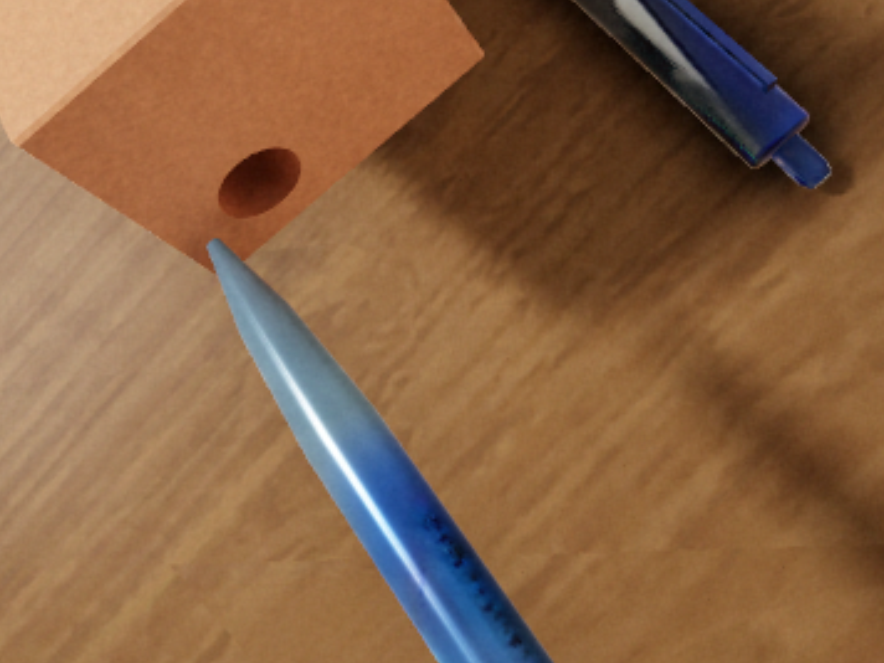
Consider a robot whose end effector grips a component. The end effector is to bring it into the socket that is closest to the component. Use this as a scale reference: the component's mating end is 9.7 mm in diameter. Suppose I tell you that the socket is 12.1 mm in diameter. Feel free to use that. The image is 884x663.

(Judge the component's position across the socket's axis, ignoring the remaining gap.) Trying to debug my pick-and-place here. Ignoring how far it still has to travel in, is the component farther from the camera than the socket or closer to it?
Farther
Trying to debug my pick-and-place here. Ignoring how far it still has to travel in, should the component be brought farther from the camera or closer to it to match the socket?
Closer
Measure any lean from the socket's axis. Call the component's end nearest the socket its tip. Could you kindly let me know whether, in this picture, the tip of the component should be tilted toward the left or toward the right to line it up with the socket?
The tip should be tilted toward the right.
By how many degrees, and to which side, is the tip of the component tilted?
2° to the left
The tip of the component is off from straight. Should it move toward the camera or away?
away
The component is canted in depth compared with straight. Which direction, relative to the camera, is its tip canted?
Toward the camera
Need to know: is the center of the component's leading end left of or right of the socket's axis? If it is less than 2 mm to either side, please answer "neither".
left
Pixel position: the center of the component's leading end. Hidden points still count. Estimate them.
(213, 243)
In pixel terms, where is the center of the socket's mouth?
(260, 183)
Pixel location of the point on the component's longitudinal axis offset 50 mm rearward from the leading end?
(447, 592)
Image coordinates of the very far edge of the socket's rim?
(274, 207)
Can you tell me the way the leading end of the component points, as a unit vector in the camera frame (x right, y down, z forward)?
[-0.53, -0.66, 0.54]
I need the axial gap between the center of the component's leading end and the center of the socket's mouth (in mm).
2.7 mm
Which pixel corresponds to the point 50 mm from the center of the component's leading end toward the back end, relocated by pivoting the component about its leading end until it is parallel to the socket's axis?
(421, 589)
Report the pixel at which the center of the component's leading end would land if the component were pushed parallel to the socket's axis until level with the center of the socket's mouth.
(204, 229)
